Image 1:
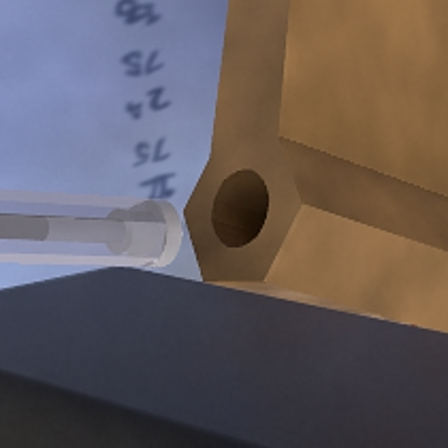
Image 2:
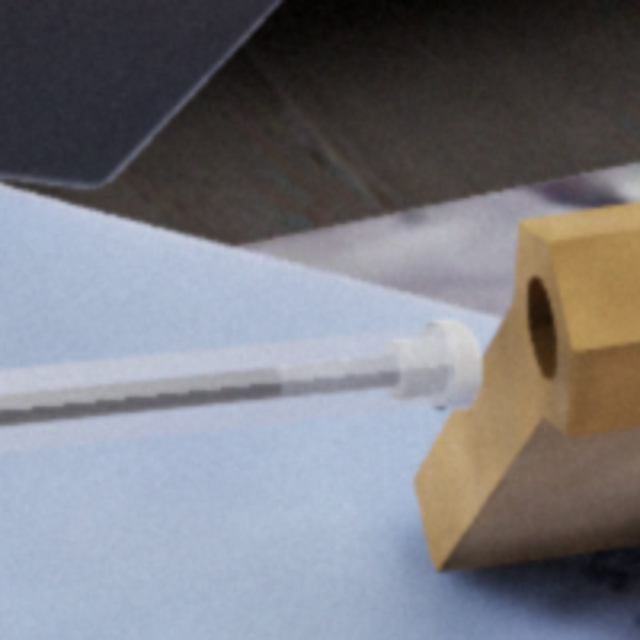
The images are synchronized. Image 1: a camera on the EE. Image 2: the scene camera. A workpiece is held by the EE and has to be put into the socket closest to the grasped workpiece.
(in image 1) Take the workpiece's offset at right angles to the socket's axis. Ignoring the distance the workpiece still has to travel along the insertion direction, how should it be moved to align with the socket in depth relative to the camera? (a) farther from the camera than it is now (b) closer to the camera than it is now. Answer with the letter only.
b
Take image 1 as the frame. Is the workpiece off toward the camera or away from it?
away
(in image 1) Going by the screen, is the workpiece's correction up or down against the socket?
The correction is up on the screen.
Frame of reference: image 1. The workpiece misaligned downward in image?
Yes
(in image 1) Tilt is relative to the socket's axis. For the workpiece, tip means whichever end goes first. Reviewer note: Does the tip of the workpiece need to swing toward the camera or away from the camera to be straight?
The tip needs to swing 2° toward the camera.
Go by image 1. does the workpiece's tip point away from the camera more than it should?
yes
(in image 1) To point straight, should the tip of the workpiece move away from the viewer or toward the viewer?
toward
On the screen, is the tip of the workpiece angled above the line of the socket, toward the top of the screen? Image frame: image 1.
Yes
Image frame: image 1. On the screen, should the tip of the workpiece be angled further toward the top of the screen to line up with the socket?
No
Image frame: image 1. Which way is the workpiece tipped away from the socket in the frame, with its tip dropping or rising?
rising
